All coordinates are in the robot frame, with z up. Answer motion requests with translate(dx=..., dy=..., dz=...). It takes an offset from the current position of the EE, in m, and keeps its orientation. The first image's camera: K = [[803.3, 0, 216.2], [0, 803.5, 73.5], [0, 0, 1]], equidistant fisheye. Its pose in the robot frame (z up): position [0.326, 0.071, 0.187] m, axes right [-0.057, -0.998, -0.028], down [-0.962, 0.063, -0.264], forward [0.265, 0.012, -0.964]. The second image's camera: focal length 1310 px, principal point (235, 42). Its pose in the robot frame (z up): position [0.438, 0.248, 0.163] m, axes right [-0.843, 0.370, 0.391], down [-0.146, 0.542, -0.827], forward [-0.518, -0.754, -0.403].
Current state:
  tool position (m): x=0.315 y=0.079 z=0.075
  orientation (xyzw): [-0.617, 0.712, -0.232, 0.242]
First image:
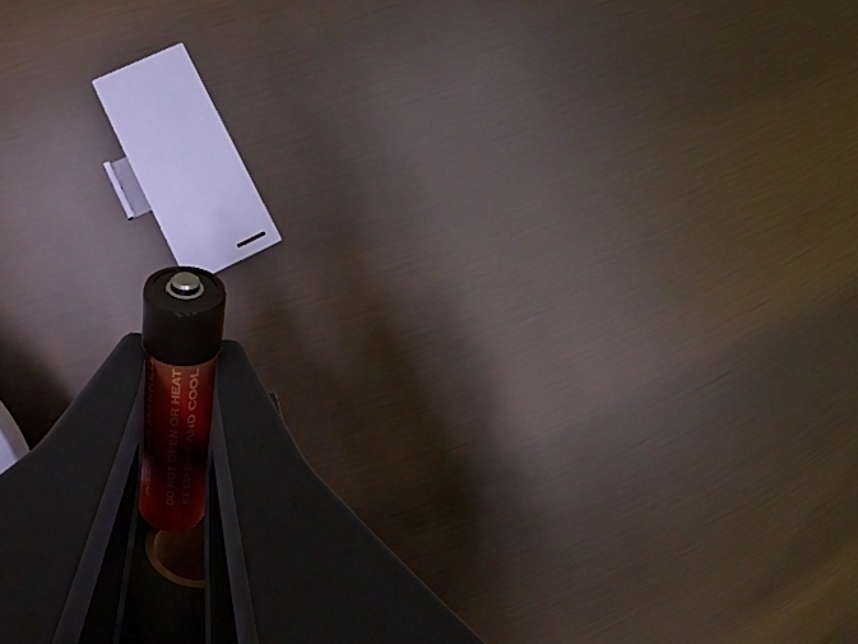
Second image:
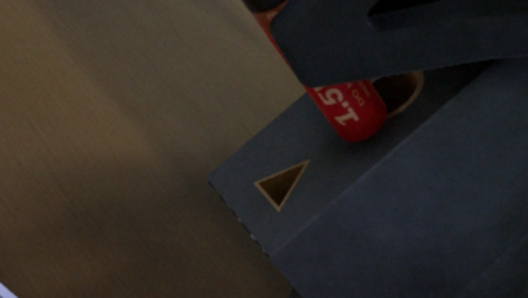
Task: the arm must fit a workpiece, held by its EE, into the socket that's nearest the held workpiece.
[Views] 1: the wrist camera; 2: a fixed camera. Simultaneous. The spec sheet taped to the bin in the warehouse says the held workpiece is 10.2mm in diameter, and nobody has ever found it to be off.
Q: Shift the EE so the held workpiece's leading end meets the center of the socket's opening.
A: translate(dx=-0.005, dy=-0.003, dz=0.005)
